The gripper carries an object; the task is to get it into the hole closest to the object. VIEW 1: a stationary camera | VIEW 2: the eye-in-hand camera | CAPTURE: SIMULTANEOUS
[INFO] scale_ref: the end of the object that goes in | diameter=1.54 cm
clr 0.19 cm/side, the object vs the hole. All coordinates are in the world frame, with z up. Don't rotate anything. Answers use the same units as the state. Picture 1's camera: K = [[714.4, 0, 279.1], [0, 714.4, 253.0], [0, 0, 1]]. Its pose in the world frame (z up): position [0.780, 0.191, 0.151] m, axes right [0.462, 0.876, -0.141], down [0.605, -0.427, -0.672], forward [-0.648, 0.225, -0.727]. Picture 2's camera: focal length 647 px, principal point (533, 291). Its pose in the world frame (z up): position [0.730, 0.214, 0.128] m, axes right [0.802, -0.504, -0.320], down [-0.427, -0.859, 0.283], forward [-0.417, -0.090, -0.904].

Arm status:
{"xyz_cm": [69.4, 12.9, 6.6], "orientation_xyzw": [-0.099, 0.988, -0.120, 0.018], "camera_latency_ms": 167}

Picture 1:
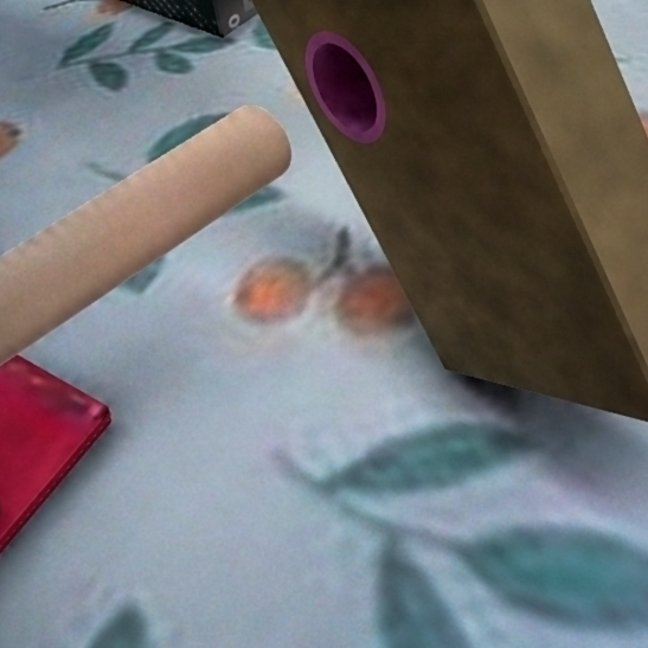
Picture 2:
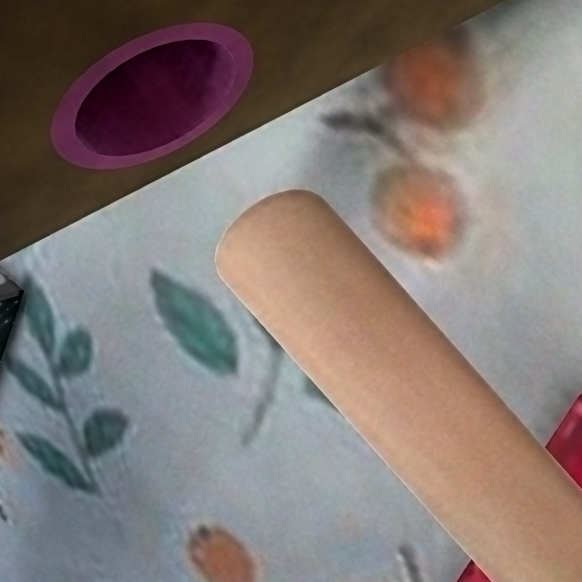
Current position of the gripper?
[69.4, 12.9, 6.6]
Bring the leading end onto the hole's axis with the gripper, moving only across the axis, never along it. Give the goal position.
[69.7, 13.0, 6.9]
